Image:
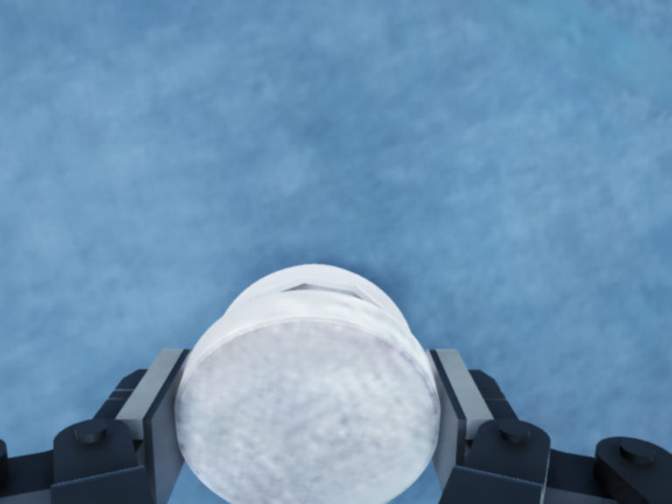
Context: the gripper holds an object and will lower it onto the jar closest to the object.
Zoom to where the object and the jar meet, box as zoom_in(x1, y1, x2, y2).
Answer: zoom_in(50, 104, 450, 504)
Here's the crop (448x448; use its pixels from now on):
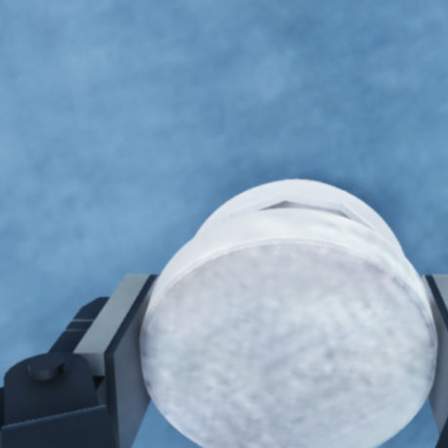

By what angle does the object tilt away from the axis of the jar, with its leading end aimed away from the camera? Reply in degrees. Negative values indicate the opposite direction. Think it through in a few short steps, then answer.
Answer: If it were straight, the object would be seen about 18° from end-on
It's seen about 40° from end-on
Its tail end leans 40 - 18 = 22° away from the camera, so its leading end points toward the camera
Answer: -22
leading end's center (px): (290, 326)
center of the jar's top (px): (294, 306)
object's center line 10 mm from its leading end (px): (289, 360)
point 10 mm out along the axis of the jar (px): (294, 320)
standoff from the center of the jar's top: 14.3 mm
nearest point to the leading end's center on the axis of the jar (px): (293, 326)
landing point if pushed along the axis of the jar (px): (292, 305)
